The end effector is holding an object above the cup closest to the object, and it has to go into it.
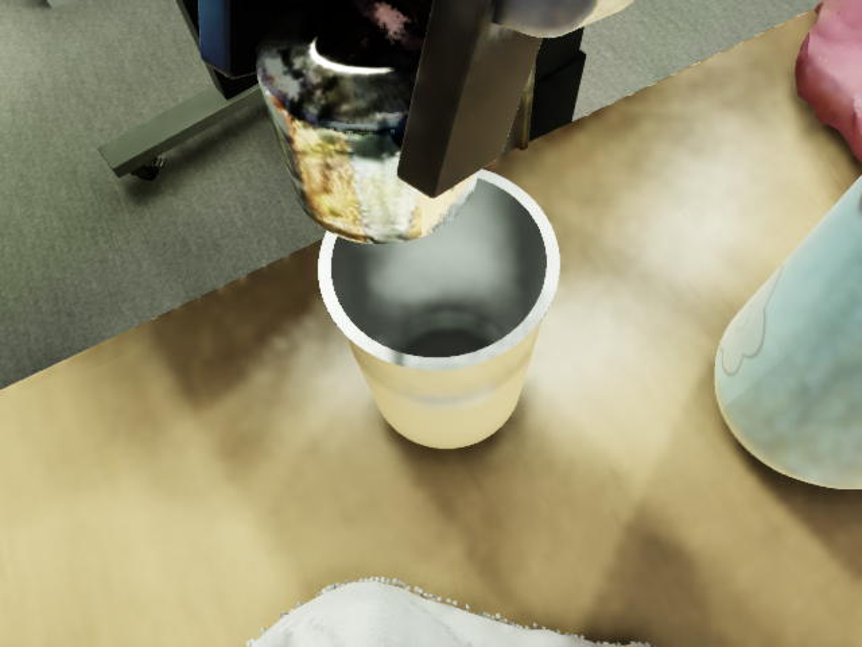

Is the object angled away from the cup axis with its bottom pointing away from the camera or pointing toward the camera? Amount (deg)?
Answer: 2 degrees toward
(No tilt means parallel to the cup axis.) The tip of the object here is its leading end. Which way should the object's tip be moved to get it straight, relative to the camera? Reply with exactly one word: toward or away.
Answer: away
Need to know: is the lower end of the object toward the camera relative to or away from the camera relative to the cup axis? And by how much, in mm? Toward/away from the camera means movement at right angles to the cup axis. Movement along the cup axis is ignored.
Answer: 5.5 mm away
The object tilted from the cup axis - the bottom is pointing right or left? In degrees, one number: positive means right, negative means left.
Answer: -3
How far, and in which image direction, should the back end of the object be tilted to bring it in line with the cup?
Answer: 3° to the left
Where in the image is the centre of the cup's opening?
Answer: (437, 259)
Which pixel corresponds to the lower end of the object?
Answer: (384, 169)
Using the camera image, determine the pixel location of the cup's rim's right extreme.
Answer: (544, 244)
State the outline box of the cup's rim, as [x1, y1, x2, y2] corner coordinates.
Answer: [331, 173, 546, 359]
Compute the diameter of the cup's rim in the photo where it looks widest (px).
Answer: 215
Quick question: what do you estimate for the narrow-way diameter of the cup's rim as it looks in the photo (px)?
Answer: 184
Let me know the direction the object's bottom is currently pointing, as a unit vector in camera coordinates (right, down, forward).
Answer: [0.01, 0.47, 0.88]
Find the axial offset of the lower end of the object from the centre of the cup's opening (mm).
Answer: 27.7
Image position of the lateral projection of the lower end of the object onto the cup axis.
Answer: (431, 185)
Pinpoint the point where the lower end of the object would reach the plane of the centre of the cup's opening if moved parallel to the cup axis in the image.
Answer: (398, 244)
